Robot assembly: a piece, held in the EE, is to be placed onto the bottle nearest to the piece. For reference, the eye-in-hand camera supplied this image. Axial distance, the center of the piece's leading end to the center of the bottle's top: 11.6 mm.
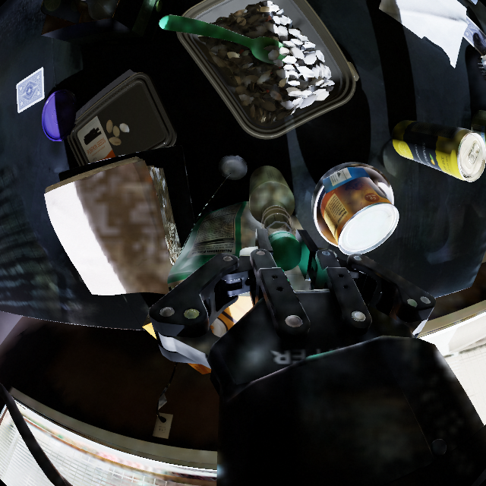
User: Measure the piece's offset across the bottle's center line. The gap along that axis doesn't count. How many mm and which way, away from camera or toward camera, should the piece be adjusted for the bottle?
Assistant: 6 mm toward the camera.

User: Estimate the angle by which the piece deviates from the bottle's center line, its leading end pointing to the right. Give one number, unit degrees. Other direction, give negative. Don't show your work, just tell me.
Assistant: -6

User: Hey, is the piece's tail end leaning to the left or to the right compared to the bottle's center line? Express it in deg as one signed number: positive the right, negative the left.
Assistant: 6

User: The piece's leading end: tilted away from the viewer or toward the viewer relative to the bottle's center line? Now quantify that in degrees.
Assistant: 10° away

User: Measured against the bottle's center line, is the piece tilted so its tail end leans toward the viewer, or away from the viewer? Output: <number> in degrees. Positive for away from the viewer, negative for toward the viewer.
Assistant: -10

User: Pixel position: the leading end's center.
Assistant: (280,246)

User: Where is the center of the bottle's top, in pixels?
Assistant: (278,232)

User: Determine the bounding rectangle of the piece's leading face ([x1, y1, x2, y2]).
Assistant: [263, 230, 296, 262]

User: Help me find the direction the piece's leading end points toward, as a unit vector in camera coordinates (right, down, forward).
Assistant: [-0.02, -0.30, 0.95]

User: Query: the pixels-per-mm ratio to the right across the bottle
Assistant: 1.3

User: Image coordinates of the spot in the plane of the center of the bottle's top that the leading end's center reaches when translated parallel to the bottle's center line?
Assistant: (279,239)
